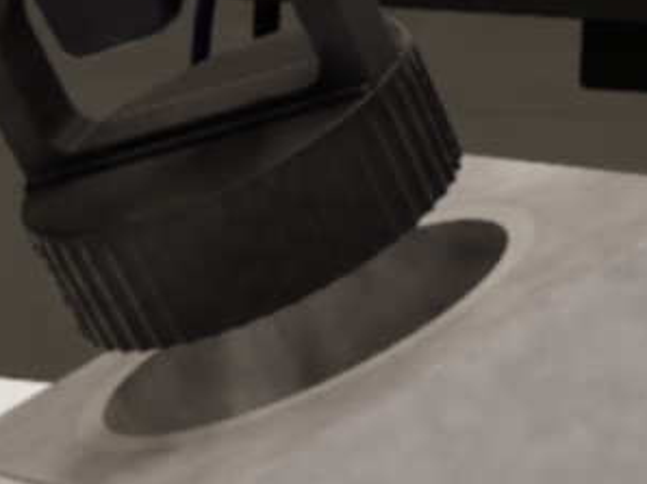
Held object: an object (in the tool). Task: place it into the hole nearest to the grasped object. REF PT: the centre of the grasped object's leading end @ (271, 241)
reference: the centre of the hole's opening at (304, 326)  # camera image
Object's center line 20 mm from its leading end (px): (217, 134)
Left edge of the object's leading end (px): (82, 335)
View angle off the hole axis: 75.3°
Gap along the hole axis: 15.3 mm
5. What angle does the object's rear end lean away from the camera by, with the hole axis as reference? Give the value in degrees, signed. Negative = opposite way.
-4.2
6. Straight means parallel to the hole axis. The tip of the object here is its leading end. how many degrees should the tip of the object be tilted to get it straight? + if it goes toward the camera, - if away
+4.2°
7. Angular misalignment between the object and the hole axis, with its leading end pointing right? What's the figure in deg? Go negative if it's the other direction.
+1.2
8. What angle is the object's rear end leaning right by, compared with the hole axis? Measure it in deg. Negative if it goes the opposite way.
-1.2
